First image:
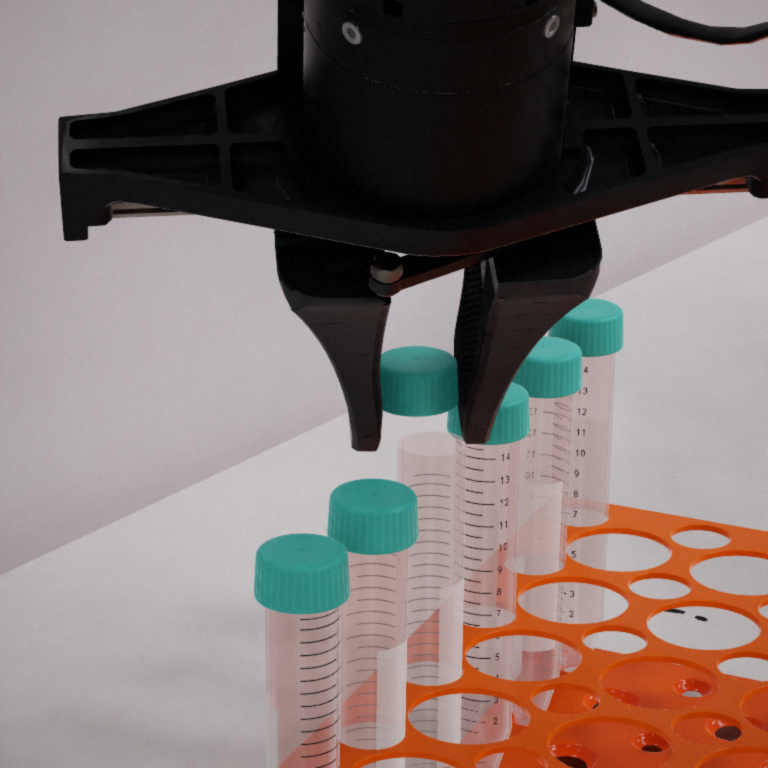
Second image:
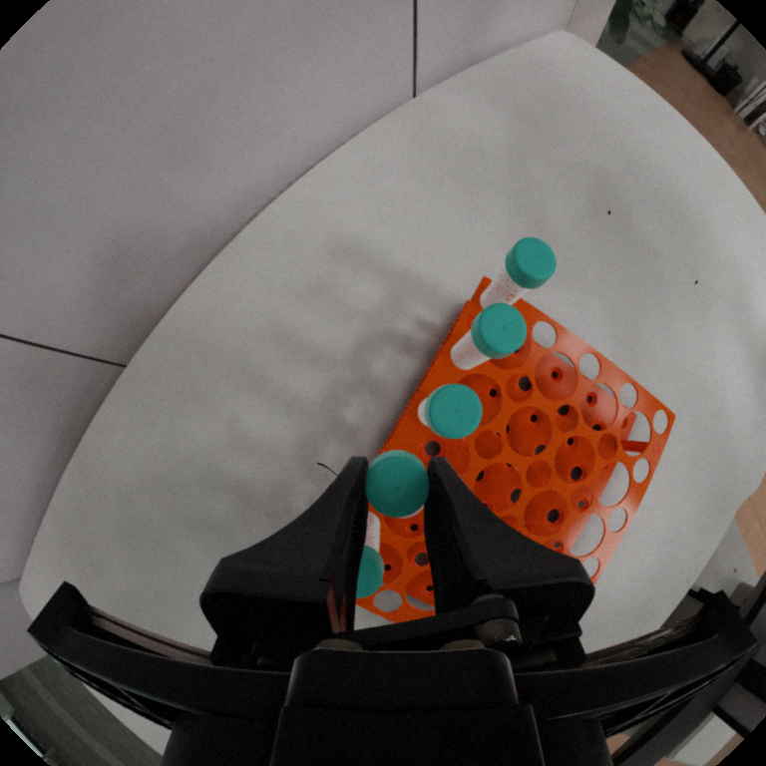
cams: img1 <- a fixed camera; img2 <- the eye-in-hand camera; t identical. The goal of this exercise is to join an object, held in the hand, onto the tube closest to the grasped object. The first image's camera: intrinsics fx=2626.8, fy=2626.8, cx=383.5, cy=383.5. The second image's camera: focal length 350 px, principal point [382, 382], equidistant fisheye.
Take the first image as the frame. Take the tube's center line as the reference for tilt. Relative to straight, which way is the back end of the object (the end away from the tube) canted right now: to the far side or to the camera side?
Camera side
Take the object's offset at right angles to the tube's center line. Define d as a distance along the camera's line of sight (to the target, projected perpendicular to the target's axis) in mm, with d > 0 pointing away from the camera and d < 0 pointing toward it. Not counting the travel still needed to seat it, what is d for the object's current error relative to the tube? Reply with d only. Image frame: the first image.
7.4
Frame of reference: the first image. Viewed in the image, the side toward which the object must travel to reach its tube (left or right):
Right
